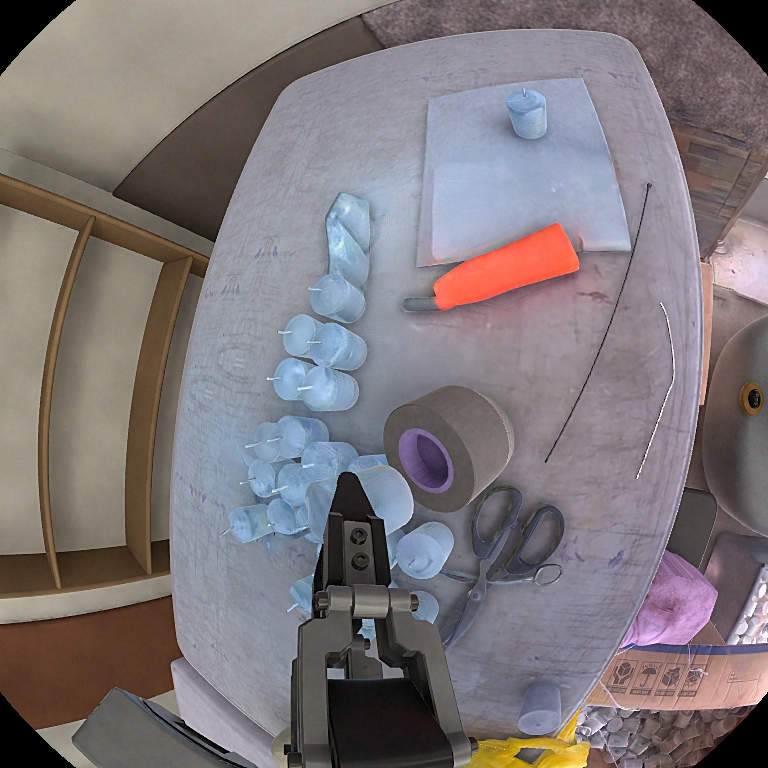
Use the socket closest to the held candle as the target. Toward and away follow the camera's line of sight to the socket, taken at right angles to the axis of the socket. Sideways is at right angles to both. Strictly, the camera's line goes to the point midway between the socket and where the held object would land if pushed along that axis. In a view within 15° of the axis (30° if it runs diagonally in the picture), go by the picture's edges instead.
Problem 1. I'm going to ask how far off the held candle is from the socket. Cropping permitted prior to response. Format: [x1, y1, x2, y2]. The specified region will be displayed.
[230, 370, 570, 710]
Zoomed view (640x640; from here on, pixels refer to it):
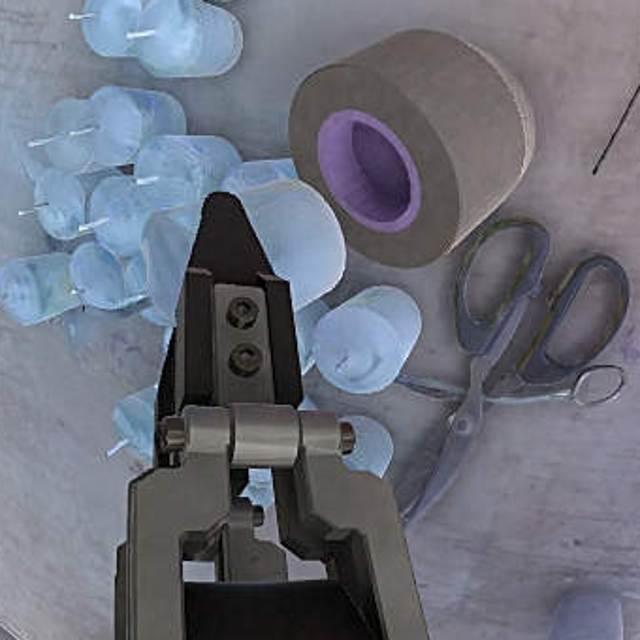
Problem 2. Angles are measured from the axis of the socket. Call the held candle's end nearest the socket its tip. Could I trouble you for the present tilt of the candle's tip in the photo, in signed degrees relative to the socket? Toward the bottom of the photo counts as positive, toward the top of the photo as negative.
+8°
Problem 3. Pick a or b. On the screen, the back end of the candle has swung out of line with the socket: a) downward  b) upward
b
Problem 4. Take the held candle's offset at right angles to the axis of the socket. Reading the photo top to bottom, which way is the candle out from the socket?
Toward the bottom
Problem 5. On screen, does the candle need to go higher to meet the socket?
Yes
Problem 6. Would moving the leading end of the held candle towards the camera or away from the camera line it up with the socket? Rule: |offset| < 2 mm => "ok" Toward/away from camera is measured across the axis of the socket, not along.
Away
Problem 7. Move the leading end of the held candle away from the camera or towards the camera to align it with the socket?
Away
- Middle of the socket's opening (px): (365, 172)
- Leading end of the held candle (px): (305, 234)
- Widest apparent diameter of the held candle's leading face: 120 px
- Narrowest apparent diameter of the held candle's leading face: 72 px
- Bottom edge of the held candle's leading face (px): (333, 288)
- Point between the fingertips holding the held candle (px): (209, 240)
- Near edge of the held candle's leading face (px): (338, 214)
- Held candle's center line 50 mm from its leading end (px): (144, 299)
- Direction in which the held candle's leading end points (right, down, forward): [0.76, -0.13, 0.64]
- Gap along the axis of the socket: 3.48 cm
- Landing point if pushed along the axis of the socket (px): (386, 180)
